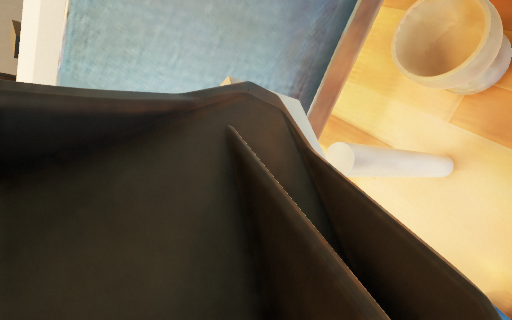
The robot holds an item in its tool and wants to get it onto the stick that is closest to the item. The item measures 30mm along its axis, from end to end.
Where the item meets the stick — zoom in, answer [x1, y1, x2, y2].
[220, 90, 410, 280]
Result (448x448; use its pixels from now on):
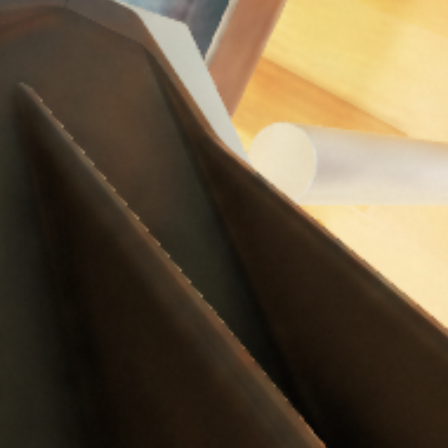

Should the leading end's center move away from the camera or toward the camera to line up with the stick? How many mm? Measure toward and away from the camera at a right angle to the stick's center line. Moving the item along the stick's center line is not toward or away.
3.0 mm away

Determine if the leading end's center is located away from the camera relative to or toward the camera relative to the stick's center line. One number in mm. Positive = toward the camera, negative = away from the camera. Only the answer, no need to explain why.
3.0
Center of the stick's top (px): [279, 163]
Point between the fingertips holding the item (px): [25, 85]
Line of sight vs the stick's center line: 34°
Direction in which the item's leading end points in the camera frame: [0.73, 0.10, 0.67]
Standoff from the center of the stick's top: 35.8 mm
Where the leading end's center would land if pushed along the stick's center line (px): [293, 165]
